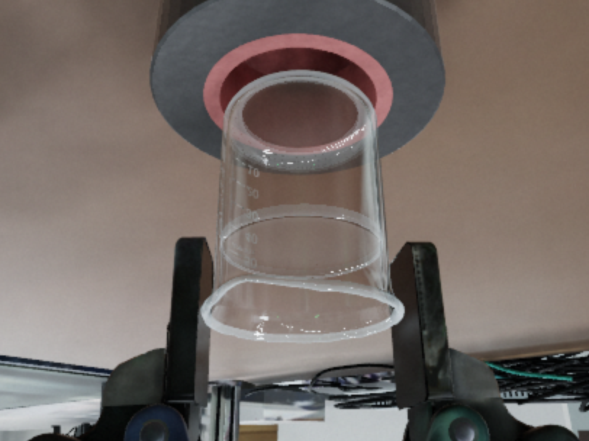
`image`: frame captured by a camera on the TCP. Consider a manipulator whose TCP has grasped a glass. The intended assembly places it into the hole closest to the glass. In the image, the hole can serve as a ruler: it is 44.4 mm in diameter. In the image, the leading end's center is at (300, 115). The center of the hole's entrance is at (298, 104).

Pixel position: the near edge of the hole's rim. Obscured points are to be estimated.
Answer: (298, 47)

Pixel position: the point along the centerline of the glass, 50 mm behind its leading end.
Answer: (301, 279)

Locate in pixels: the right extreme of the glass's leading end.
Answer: (370, 115)

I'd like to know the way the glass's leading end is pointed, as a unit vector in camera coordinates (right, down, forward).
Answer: [-0.02, -0.92, 0.40]

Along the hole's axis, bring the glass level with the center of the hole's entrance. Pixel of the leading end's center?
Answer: (300, 108)

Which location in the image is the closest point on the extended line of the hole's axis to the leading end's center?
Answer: (298, 111)

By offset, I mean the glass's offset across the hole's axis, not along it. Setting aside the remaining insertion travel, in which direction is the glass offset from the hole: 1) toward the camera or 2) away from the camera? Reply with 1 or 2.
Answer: 2

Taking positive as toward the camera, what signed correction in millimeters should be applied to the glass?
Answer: +2.0 mm
